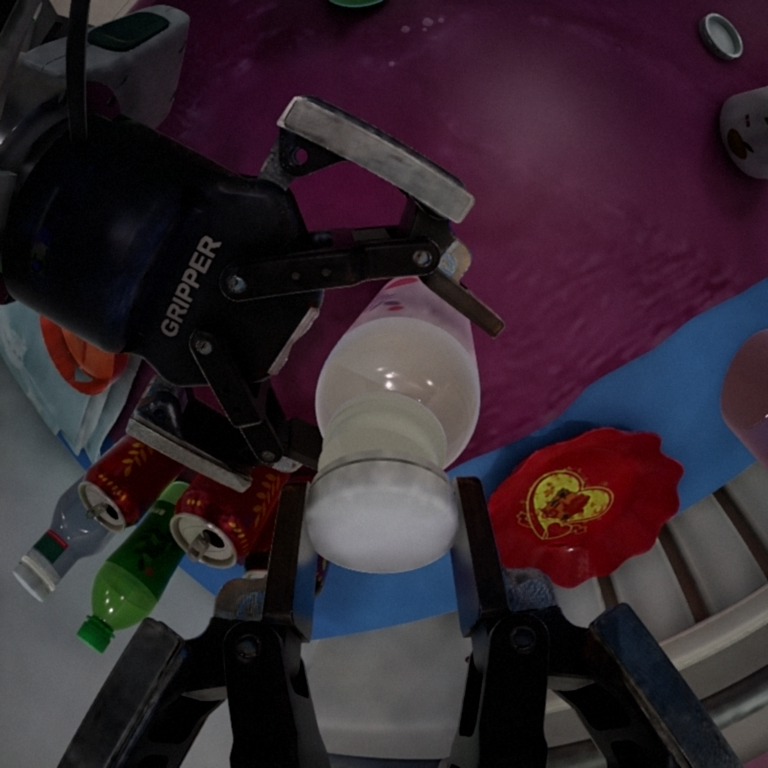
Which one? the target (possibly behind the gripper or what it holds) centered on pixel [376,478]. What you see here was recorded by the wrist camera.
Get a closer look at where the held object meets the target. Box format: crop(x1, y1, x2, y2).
crop(280, 340, 530, 590)
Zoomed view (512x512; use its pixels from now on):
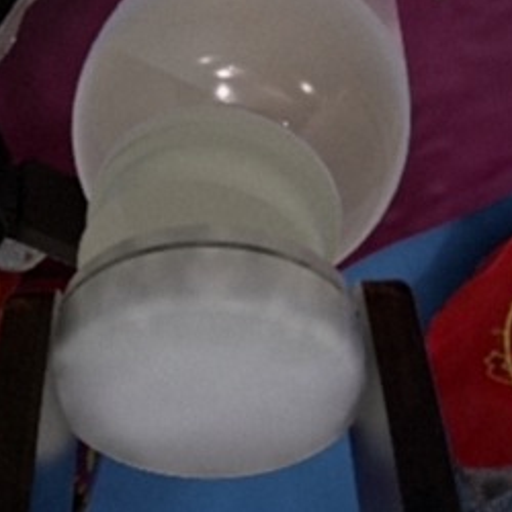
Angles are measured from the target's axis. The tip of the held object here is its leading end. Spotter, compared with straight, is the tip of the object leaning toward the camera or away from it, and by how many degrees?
Toward the camera, 6°
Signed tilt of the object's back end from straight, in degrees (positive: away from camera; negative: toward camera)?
+6°
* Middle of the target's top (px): (197, 284)
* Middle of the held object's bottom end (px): (208, 332)
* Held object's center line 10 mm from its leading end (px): (207, 394)
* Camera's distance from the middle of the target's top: 11.0 cm
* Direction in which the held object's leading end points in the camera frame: [0.01, -0.54, 0.84]
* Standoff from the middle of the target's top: 10 mm
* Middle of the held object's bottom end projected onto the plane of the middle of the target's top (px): (218, 286)
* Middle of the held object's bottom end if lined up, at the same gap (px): (185, 330)
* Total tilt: 11°
